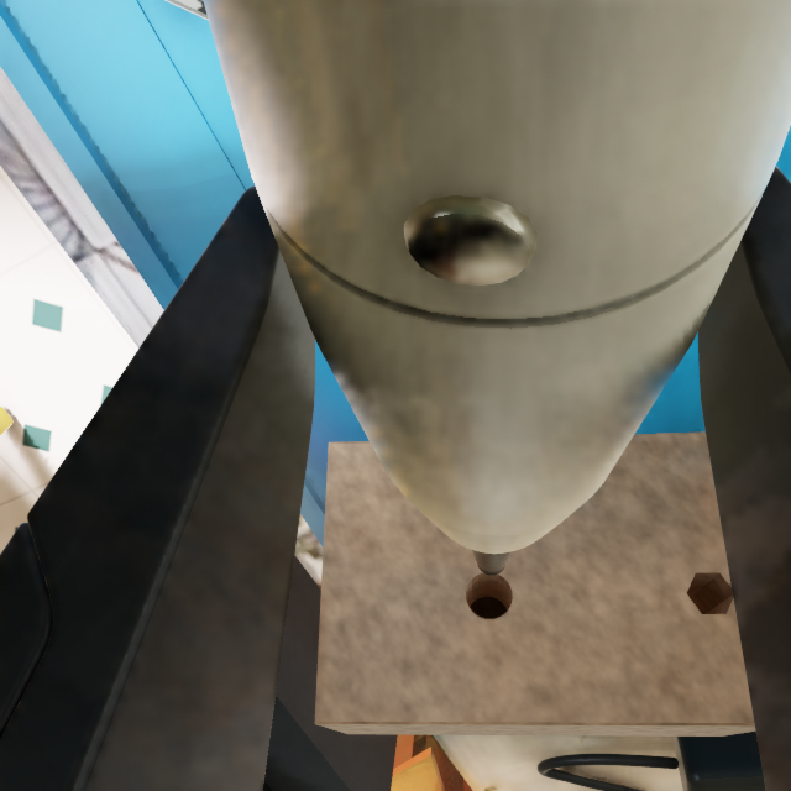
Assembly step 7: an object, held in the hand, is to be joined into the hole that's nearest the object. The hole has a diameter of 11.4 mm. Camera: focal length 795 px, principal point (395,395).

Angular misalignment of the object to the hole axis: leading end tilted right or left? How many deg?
0°
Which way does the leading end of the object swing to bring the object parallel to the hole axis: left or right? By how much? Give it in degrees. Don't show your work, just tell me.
0°
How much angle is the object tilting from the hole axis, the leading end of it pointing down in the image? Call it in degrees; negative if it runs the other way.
0
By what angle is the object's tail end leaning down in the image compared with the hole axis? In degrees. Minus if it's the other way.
0
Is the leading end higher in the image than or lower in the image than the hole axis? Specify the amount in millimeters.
2 mm higher
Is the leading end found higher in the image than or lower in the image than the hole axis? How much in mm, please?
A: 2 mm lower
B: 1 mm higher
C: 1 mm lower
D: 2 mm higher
D
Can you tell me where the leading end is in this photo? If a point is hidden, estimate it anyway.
(491,560)
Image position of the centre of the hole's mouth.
(489,595)
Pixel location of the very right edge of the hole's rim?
(512,595)
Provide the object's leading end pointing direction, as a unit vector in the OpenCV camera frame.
[0.10, 0.42, 0.90]
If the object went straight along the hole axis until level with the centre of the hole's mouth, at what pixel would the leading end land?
(490,586)
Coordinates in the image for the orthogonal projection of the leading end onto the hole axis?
(490,570)
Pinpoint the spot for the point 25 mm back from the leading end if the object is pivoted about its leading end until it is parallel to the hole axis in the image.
(493,529)
